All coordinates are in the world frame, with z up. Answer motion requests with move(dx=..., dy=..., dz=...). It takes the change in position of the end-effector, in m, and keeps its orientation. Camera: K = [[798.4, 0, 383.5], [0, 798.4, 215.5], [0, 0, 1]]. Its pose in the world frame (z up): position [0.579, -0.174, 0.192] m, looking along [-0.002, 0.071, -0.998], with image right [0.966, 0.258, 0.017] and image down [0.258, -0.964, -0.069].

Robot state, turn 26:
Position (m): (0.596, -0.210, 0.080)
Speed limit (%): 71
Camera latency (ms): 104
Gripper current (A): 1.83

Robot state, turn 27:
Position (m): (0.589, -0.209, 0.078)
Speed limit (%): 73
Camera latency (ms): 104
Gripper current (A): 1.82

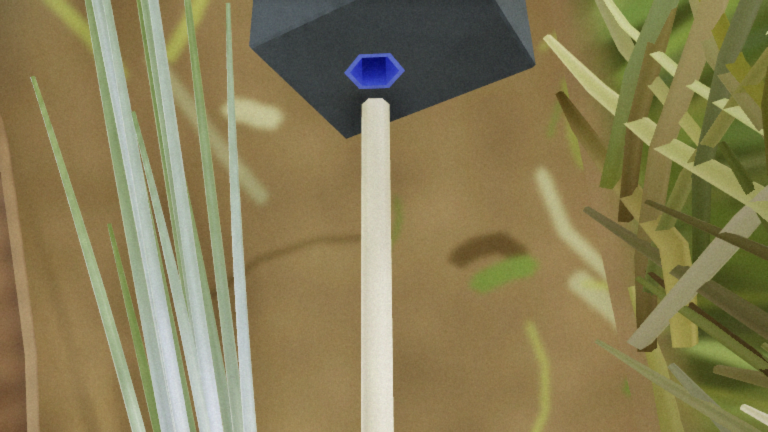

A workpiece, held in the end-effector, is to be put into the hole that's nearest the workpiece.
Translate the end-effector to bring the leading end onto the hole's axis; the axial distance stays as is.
move(dx=-0.001, dy=0.002, dz=0.004)

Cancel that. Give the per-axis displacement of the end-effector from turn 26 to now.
(-0.007, 0.001, -0.002)
